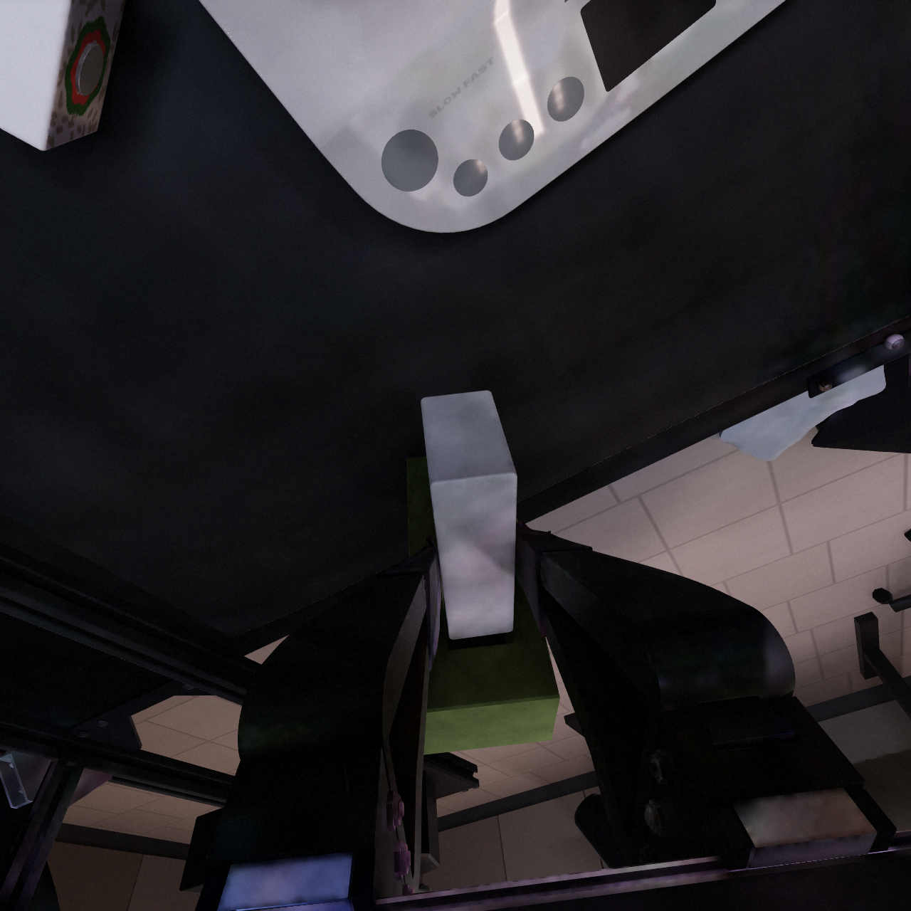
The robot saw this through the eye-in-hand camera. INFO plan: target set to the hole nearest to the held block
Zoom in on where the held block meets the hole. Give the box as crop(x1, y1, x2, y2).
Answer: crop(350, 370, 710, 730)
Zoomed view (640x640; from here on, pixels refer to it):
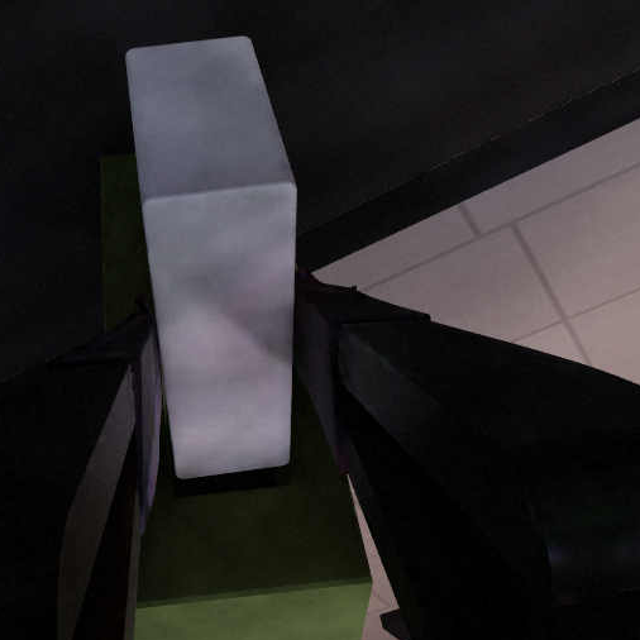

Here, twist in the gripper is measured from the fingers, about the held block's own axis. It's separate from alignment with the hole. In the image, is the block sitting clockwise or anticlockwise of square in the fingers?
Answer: anticlockwise

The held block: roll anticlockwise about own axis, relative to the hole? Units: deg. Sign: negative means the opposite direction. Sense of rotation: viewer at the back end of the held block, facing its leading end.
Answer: +2

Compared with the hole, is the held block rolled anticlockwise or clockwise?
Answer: Anticlockwise

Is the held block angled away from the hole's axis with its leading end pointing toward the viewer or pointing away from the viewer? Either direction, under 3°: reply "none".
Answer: none

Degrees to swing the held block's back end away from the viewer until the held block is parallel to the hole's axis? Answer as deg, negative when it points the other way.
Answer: -1

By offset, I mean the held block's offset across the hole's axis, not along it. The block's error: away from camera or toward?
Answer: Away from the camera.

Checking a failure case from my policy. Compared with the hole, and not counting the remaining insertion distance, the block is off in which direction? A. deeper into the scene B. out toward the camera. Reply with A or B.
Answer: A

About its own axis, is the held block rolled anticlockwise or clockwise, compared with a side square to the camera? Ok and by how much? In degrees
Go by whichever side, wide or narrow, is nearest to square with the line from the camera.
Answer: 5° anticlockwise

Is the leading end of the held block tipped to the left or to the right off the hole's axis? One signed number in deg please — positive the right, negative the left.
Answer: +1

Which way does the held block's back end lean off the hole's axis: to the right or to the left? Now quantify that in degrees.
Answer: 1° left
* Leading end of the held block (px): [219, 388]
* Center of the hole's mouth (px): [218, 400]
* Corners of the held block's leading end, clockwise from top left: [158, 321], [255, 309], [290, 465], [176, 481]
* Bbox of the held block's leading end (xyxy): [158, 309, 290, 481]
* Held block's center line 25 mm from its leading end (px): [214, 303]
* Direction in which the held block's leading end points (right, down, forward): [0.06, 0.76, 0.64]
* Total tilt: 1°
